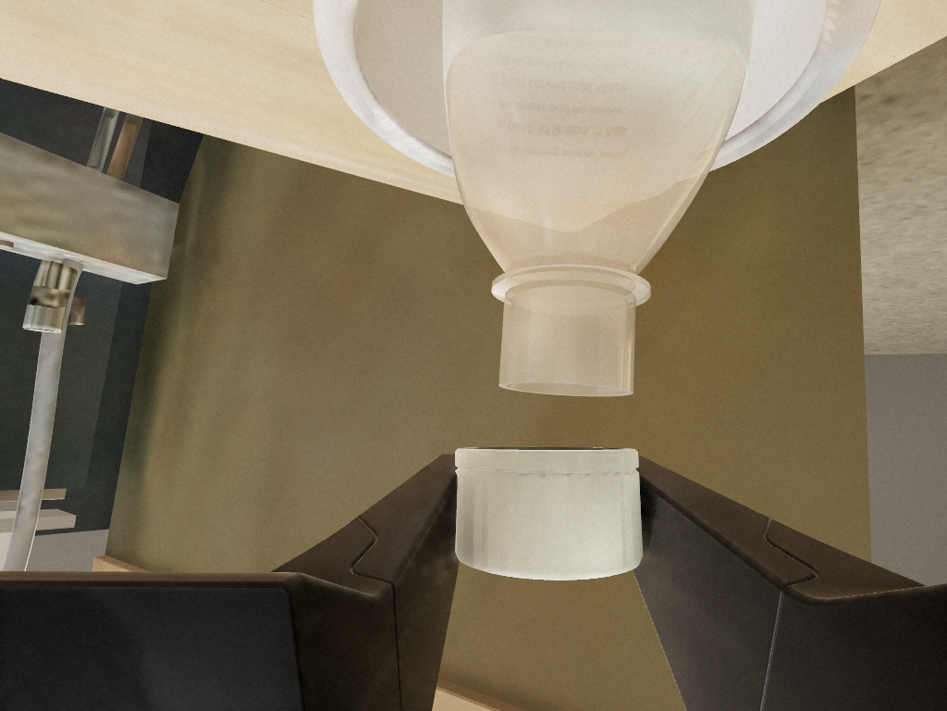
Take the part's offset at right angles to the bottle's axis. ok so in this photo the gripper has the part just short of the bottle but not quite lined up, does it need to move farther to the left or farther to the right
farther to the right

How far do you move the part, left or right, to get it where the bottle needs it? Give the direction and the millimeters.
3.1 mm right

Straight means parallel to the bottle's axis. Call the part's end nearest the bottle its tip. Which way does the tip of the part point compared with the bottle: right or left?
Left
